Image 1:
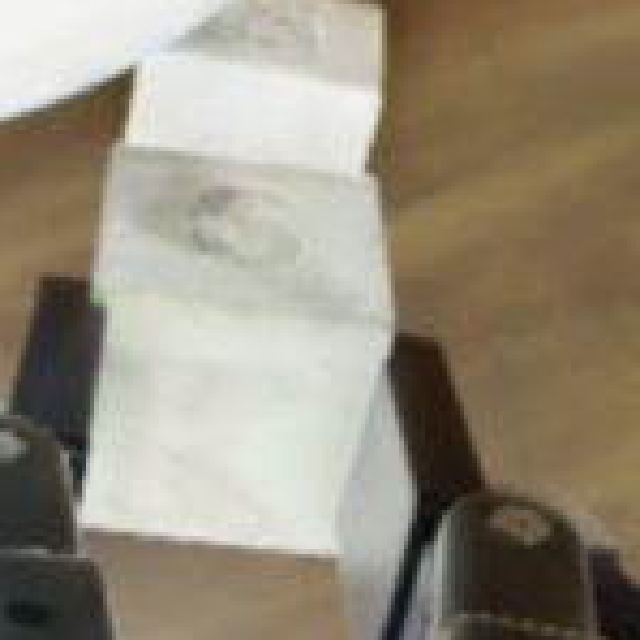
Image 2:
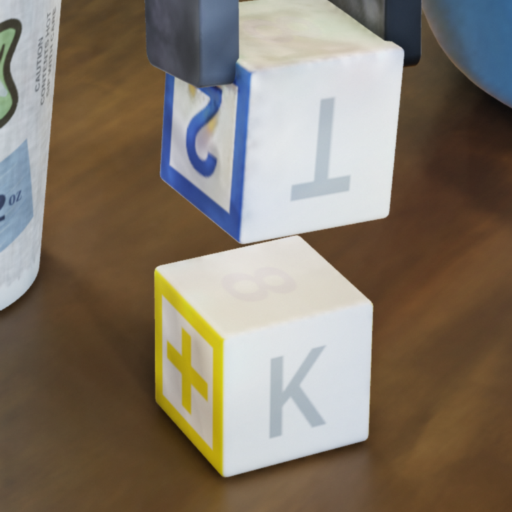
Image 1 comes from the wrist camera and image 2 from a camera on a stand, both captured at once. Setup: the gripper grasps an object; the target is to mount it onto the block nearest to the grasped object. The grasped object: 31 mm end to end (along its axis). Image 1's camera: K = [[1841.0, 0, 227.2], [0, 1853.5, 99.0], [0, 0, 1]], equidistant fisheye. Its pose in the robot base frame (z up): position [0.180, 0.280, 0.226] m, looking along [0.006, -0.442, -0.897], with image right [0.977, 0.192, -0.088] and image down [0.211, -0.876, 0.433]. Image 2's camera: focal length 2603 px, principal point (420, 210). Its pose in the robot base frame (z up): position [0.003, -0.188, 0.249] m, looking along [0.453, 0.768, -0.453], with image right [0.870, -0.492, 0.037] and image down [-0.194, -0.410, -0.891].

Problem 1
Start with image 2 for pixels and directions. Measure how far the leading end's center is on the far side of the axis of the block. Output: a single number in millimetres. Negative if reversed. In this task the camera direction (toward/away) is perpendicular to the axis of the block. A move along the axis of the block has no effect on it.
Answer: -2
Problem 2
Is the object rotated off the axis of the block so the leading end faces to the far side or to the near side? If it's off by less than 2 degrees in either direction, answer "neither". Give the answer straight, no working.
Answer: Near side
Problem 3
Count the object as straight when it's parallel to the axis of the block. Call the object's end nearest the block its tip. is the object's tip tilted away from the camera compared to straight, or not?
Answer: no
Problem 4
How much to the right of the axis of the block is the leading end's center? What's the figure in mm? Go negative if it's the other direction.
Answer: +2
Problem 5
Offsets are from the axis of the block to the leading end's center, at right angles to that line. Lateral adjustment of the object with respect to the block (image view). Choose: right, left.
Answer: Left
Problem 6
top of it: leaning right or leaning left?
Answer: right
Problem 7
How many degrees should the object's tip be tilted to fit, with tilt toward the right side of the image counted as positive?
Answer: 3°
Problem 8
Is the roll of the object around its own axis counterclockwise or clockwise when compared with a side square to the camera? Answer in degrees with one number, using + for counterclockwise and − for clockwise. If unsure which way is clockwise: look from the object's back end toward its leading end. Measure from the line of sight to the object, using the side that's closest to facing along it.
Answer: +32
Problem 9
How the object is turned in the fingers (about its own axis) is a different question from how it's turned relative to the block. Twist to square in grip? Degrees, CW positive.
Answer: +3°
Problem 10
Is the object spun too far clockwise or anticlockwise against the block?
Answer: anticlockwise
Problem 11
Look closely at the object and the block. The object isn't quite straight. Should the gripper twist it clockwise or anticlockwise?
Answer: clockwise
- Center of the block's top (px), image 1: (239, 176)
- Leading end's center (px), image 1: (226, 270)
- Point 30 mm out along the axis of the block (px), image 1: (216, 308)
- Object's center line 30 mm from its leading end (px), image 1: (221, 425)
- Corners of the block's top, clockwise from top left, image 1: (141, 41), (385, 95), (331, 302), (101, 252)
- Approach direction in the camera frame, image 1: [0.09, -0.43, 0.90]
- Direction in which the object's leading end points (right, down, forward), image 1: [0.02, -0.43, 0.90]
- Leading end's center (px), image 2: (273, 199)
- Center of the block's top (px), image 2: (262, 283)
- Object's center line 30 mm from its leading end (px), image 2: (285, 36)
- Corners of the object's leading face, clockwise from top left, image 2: (156, 179), (304, 154), (392, 219), (239, 247)
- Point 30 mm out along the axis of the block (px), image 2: (264, 129)
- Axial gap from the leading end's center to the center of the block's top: 18 mm
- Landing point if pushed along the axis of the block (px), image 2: (272, 288)
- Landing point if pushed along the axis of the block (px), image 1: (239, 195)
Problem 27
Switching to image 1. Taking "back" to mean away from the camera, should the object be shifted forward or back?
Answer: forward
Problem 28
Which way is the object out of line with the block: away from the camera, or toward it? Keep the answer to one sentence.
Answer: It is out of line away from the camera.
